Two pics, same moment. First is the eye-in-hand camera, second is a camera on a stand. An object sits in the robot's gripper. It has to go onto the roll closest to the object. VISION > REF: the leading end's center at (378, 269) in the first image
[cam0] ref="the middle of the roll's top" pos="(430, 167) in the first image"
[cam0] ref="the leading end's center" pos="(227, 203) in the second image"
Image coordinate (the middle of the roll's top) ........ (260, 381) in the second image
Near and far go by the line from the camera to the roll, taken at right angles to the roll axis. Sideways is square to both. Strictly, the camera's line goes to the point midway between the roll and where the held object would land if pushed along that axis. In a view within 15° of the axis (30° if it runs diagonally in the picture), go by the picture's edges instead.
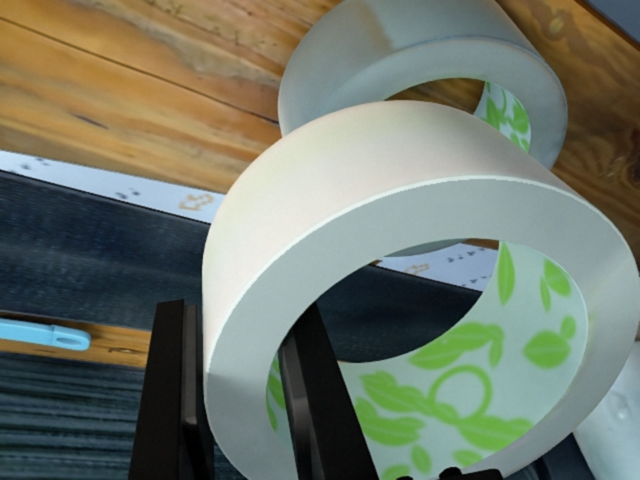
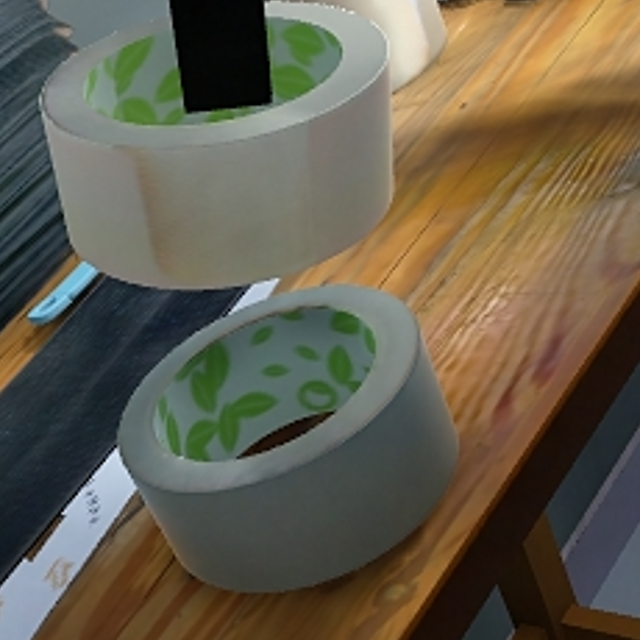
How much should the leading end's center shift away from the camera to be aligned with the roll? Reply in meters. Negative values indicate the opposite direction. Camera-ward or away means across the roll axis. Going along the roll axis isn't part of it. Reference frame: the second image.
-0.0296
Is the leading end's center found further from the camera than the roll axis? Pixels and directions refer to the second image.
Yes
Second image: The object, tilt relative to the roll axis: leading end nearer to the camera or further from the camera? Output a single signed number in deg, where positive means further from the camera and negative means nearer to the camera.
5
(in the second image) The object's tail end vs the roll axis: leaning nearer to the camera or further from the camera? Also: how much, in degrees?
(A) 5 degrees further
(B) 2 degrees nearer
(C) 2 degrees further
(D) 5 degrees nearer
D
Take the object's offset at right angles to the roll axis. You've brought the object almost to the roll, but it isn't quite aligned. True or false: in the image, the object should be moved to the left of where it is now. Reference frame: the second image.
True
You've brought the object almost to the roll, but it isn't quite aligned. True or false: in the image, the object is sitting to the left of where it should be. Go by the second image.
False
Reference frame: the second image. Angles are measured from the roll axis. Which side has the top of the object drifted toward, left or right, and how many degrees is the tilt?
Right, 16°
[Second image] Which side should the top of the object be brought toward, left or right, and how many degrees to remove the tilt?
Left, 16°
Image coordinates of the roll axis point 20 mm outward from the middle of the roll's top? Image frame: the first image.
(447, 205)
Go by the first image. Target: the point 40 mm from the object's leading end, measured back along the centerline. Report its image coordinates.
(422, 362)
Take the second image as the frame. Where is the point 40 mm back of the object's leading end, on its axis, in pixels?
(213, 84)
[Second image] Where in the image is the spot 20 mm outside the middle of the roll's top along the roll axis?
(237, 333)
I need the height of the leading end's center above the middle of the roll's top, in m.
0.0486 m
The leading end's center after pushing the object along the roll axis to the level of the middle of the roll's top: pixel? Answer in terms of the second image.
(281, 321)
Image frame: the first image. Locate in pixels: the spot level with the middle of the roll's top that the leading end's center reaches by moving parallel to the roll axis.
(346, 164)
